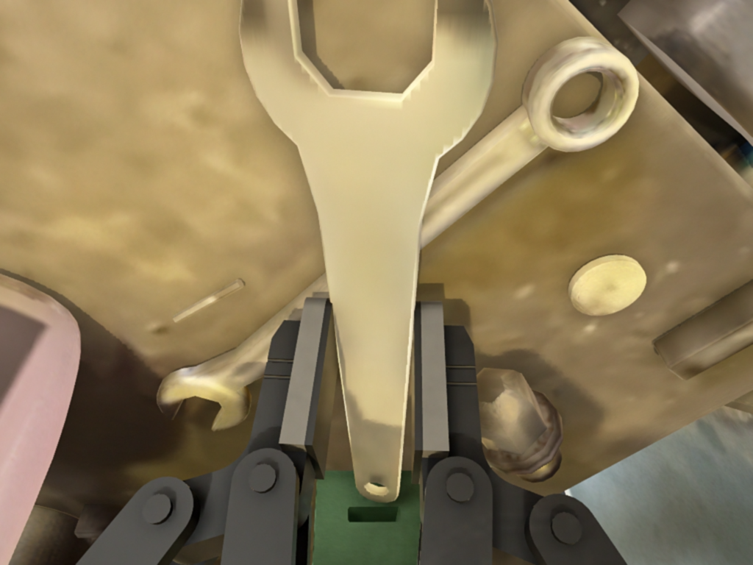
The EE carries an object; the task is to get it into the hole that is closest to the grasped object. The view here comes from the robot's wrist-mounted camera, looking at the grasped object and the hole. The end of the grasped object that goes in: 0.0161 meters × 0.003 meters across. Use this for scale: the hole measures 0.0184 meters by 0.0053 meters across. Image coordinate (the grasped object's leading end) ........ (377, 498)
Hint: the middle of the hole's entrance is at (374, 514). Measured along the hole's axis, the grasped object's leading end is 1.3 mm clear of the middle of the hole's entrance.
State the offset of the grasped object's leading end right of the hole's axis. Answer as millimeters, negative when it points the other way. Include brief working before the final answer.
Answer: Leading end at (377, 498), hole at (374, 514)
Gap along the axis ≈ 1.3 mm
Pushed straight in, it lands at (377, 500)
Its miss has a component of 1.5 px right
Scale that way ≈ 2.85 px/mm
Offset = 1.5 / 2.85 = 0.5 mm
Final answer: +0.5
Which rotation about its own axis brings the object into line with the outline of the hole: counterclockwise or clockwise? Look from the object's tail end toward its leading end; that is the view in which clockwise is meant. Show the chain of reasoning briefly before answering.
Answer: Across its leading end, its midline runs from (366, 496) to (389, 500)
Matched to the hole, that would run from (366, 499) to (389, 498)
So it's rolled about 14° clockwise
Final answer: Counterclockwise
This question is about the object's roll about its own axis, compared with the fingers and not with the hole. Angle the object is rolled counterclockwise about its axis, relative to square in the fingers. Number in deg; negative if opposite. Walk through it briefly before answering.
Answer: Across its leading end, its midline runs from (366, 496) to (389, 500)
Square in the fingers, that would run from (366, 498) to (389, 499)
So it's rolled about 9° clockwise
Final answer: -9
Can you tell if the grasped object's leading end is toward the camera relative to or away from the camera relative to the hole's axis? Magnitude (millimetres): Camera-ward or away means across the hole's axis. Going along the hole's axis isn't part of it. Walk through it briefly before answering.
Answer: Leading end at (377, 498), hole at (374, 514)
Gap along the axis ≈ 1.3 mm
Pushed straight in, it lands at (377, 500)
Its miss has a component of 14.4 px away from the camera
Scale that way ≈ 2.81 px/mm
Offset = 14.4 / 2.81 = 5.1 mm
Final answer: Away, 5.1 mm
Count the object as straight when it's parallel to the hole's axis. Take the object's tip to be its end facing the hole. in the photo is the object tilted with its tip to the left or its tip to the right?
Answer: right
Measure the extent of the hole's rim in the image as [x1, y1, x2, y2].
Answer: [347, 506, 401, 522]
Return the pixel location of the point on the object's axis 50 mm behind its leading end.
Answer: (375, 417)
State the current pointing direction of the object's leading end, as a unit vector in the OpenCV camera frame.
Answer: [0.02, 0.75, 0.67]
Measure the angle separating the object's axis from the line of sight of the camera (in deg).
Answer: 26 degrees
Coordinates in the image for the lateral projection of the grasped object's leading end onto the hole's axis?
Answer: (374, 512)
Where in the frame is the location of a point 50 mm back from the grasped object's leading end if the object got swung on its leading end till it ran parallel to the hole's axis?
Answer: (388, 418)
